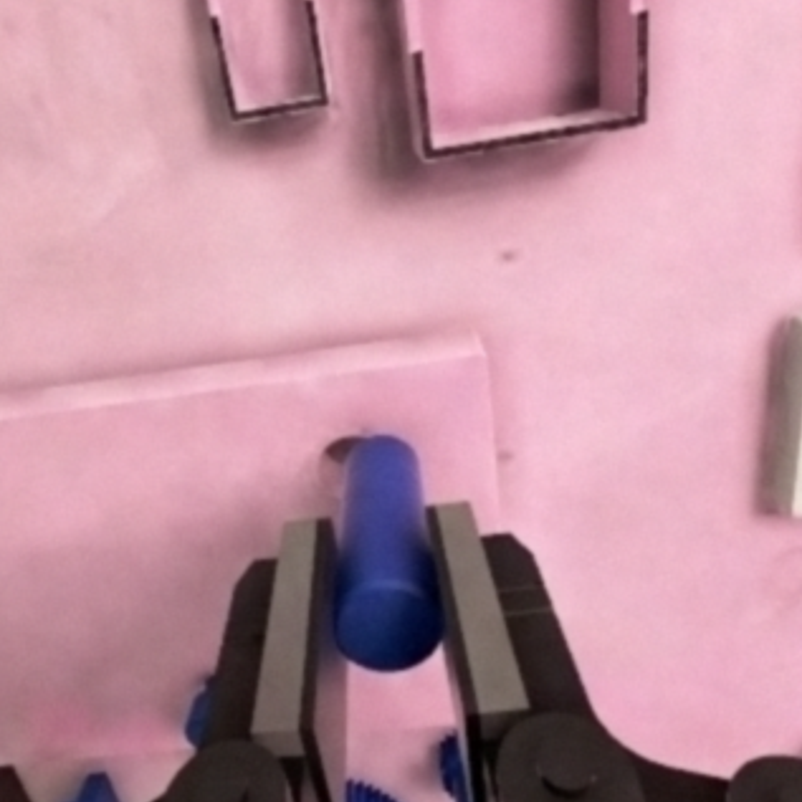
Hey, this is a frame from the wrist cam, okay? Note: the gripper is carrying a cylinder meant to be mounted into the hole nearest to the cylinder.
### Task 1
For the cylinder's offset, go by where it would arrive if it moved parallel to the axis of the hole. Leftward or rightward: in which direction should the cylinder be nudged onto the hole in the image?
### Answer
Leftward
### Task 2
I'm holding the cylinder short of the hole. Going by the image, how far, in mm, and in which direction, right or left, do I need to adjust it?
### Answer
5.8 mm, left
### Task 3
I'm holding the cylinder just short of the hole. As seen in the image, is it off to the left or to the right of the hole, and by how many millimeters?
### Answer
To the right, 5.8 mm
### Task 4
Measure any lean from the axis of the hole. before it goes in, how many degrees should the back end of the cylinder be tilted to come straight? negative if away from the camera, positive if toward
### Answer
-5°
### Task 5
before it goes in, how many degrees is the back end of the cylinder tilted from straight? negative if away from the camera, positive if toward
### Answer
+5°
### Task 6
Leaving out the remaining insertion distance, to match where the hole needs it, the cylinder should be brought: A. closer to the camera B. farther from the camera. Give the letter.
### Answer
B
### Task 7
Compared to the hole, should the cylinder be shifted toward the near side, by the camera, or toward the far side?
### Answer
Toward the far side, 4.9 mm.
